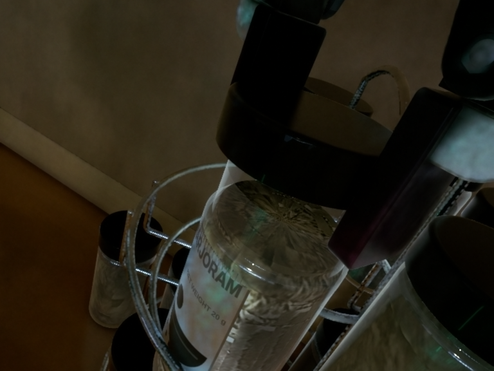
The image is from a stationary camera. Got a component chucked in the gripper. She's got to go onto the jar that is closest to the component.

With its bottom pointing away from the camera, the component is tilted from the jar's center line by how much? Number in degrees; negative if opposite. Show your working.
If it were straight, the component would be seen about 67° from end-on
It's seen about 70° from end-on
Its top leans 70 - 67 = 3° further from the camera, so its bottom points nearer to the camera
Answer: -3

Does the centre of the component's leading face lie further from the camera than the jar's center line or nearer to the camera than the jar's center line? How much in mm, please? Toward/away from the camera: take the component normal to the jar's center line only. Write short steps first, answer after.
Bottom at (301, 158), jar at (283, 219)
Gap along the axis ≈ 17.7 mm
Pushed straight on, it lands at (275, 212)
Its miss has a component of 3.1 px further from the camera
Scale that way ≈ 1.93 px/mm
Offset = 3.1 / 1.93 = 1.6 mm
Answer: 1.6 mm further
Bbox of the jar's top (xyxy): [218, 180, 346, 271]
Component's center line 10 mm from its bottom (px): (316, 122)
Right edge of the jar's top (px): (346, 250)
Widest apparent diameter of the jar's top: 137 px
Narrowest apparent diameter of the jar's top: 74 px
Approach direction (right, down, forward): [-0.32, 0.80, 0.50]
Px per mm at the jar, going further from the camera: 2.0
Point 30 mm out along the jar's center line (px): (331, 121)
